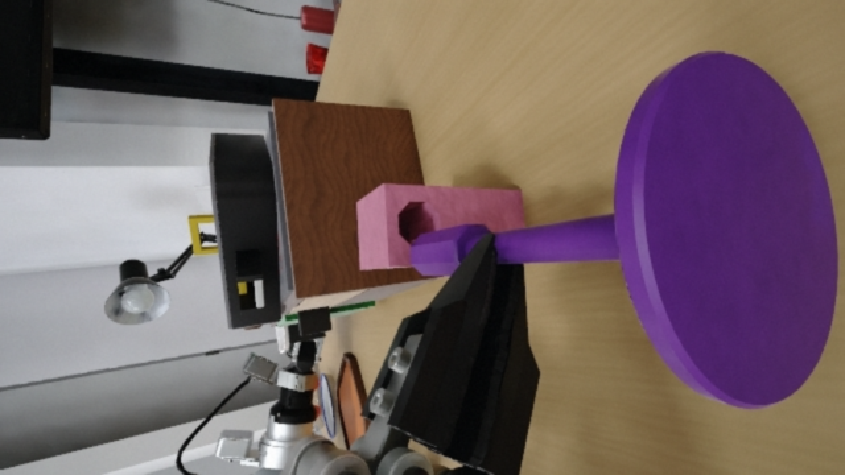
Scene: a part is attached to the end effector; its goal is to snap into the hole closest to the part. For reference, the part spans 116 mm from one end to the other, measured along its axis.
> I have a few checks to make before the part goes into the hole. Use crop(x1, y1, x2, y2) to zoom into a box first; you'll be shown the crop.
crop(370, 160, 570, 360)
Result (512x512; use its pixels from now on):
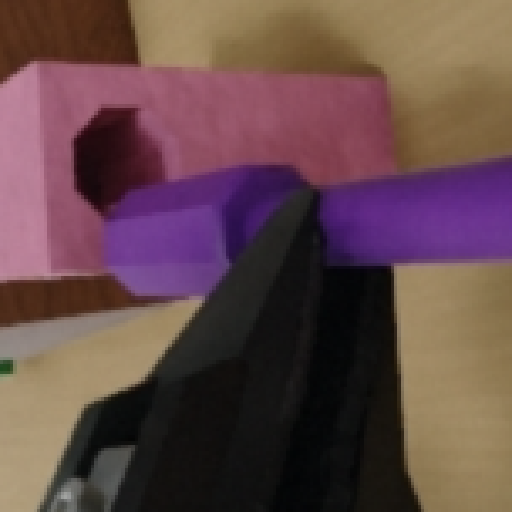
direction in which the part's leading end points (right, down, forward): [-0.41, 0.08, 0.91]
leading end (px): (149, 242)
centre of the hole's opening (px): (128, 164)

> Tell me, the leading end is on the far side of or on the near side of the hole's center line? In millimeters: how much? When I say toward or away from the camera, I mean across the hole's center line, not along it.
near side, 4.5 mm

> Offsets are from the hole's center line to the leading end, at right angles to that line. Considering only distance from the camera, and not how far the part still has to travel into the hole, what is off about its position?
It is too close to the camera
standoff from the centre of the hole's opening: 10.2 mm
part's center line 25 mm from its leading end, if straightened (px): (225, 231)
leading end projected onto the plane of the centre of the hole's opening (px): (124, 245)
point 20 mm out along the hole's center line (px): (180, 147)
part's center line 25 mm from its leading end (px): (221, 235)

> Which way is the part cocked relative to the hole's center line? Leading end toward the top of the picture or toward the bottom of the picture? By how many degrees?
up, 1°

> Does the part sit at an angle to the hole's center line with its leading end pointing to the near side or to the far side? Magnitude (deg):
far side, 2°
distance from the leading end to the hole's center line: 15.1 mm
